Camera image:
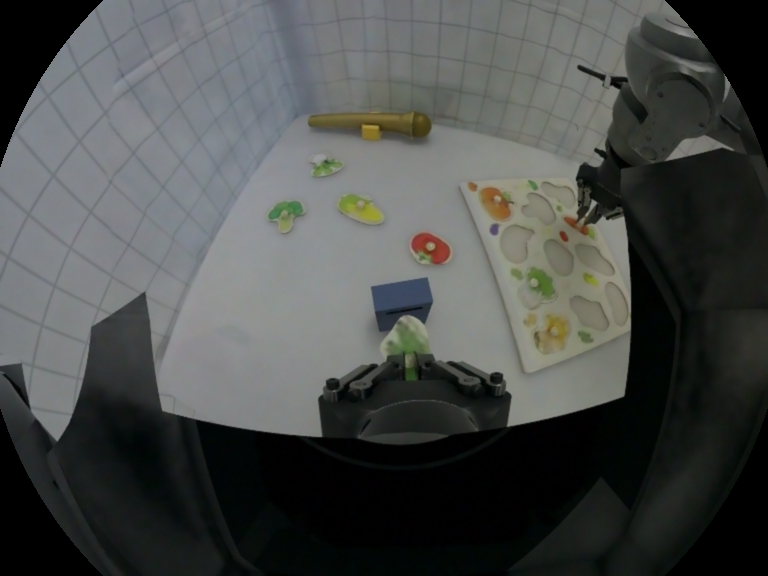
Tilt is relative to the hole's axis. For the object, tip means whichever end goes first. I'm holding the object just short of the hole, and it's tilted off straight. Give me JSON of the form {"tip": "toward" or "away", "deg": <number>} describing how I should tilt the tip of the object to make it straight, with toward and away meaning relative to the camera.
{"tip": "away", "deg": 11}
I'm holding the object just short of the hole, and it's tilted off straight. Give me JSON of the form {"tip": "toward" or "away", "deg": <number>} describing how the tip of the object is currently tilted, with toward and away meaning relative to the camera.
{"tip": "toward", "deg": 11}
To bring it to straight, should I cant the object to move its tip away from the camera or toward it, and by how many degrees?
Tip away from the camera, 11°
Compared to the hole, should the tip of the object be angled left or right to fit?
Left.
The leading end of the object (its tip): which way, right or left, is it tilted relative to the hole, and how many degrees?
Right, 6°
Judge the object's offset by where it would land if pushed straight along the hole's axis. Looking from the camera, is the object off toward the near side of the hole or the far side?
Near side
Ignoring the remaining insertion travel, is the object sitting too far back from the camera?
No.
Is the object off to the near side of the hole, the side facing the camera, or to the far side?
near
